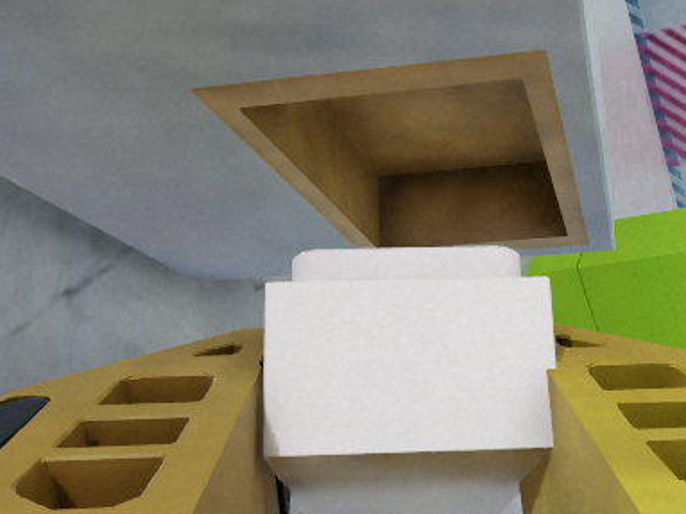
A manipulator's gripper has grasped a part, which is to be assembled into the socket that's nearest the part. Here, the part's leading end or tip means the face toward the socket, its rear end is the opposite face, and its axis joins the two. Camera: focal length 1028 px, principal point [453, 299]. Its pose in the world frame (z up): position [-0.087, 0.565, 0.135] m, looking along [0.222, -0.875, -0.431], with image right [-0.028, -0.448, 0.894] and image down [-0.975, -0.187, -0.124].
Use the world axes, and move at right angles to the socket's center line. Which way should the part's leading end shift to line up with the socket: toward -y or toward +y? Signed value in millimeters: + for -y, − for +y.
4.9
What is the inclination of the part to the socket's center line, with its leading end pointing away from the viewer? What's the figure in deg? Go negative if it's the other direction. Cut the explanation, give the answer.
5
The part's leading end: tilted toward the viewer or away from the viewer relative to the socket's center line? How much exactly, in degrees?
5° away
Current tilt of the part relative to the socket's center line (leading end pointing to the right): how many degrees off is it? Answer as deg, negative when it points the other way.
-1
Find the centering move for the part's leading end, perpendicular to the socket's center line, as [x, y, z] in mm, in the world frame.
[0.0, -4.9, 2.9]
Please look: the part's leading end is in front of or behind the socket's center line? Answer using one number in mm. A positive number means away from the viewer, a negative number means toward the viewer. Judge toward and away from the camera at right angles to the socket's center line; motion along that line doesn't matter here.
-2.9
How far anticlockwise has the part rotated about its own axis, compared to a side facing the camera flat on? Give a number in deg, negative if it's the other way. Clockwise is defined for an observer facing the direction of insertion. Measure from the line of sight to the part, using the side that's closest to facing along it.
-1
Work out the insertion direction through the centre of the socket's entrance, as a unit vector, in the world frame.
[1.00, 0.00, 0.00]
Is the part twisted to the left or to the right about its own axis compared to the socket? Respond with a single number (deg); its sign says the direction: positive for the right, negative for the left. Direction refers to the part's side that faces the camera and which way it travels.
14
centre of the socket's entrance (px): [434, 184]
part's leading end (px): [403, 320]
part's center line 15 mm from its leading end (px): [406, 425]
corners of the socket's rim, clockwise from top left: [238, 108], [522, 77], [568, 236], [378, 250]
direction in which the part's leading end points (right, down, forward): [-0.04, -0.95, 0.31]
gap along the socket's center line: 21.2 mm
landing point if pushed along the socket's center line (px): [401, 178]
